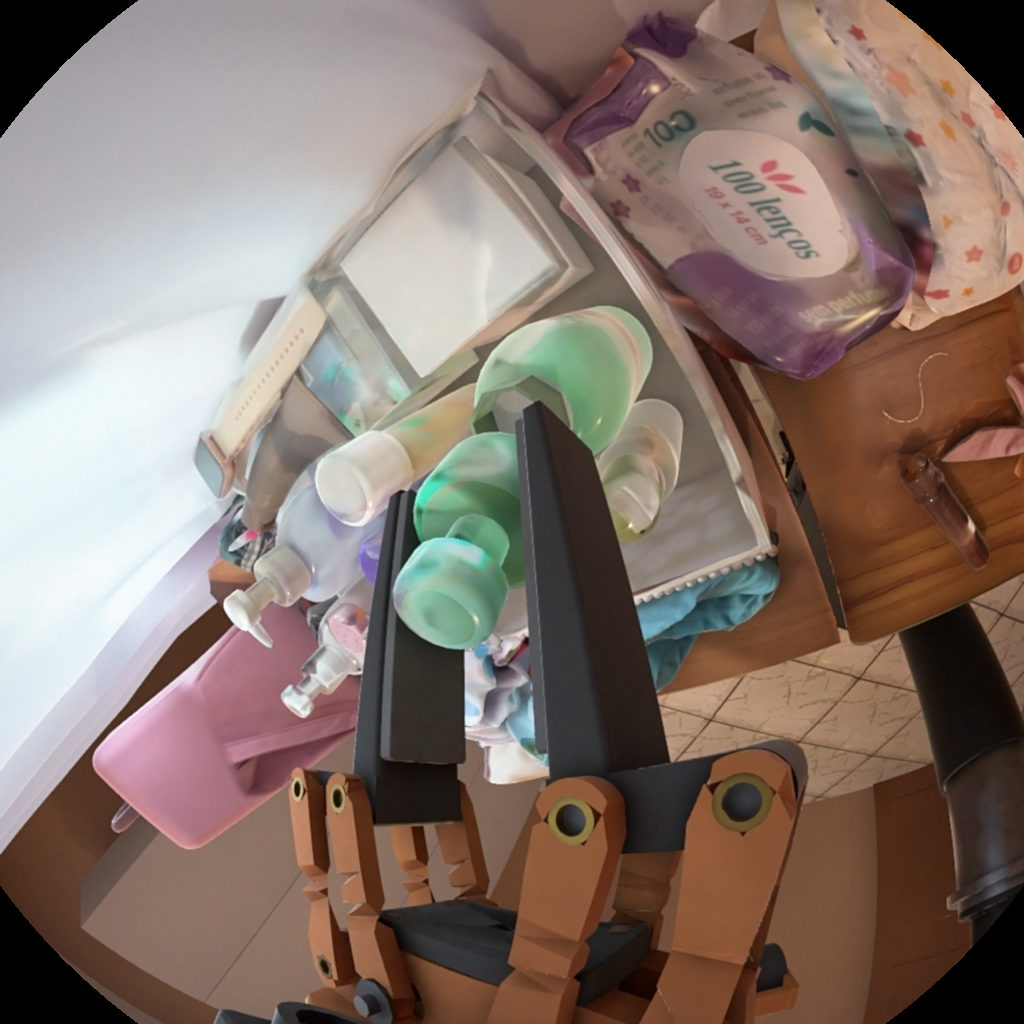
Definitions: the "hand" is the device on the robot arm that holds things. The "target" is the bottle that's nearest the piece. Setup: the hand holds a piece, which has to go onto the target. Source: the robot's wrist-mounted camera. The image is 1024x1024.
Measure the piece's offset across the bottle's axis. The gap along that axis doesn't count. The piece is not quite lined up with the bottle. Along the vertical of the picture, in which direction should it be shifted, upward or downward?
Upward
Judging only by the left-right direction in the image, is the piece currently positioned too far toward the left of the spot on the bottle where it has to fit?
No
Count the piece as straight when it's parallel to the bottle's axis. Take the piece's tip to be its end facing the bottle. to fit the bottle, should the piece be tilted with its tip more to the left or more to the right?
right
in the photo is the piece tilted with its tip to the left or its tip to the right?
left
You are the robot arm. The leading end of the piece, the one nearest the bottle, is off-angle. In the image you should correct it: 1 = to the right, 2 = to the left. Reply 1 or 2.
1
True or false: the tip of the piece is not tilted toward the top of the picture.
False
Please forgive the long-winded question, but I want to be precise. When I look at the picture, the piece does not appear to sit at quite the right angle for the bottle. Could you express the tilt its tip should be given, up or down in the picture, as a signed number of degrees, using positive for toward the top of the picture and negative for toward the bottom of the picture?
-2.6°
